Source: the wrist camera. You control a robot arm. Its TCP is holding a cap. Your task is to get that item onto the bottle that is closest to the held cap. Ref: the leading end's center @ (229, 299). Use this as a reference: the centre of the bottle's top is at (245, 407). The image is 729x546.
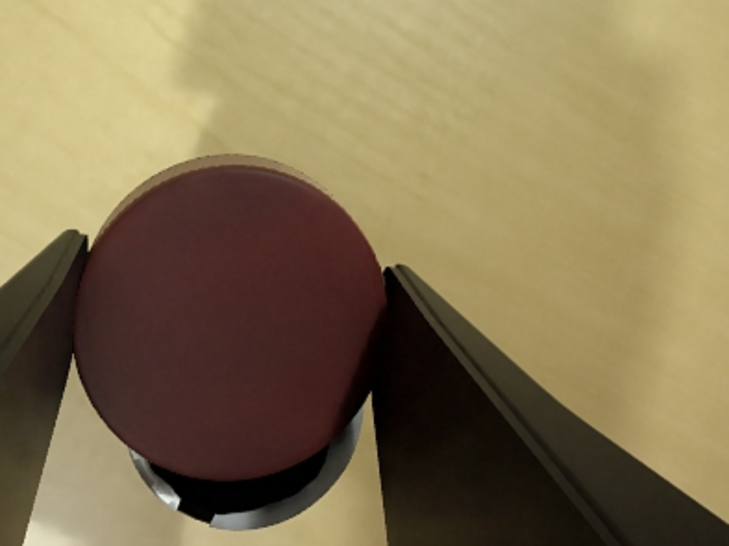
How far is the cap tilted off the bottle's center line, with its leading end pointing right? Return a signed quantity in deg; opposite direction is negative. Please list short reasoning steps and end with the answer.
Leading end at (229, 299)
10 mm back along its center line: (233, 322)
If it were straight, that would be at (232, 317)
The difference has a component of 0.2 px right
At about 7.97 px/mm, that's 0.2 / 7.97 = 0.0 mm
Its back end leans asin(0.0 / 10) = 0° that way
Answer: 0
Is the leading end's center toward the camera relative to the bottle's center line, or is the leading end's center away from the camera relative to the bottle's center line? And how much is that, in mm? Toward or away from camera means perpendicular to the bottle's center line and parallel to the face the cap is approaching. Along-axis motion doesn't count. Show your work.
Leading end at (229, 299), bottle at (245, 407)
Gap along the axis ≈ 8.3 mm
Pushed straight on, it lands at (227, 287)
Its miss has a component of 121.3 px toward the camera
Scale that way ≈ 6.74 px/mm
Offset = 121.3 / 6.74 = 18.0 mm
Answer: toward, 18.0 mm
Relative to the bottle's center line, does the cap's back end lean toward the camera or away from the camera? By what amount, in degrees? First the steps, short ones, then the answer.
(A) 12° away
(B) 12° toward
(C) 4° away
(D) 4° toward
If it were straight, the cap would be seen about 12° from end-on
It's seen about 16° from end-on
Its back end leans 16 - 12 = 4° away from the camera, so its leading end points toward the camera
Answer: C
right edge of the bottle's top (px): (364, 385)
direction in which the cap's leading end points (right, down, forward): [-0.11, -0.03, 0.99]
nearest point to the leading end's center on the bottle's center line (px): (248, 429)
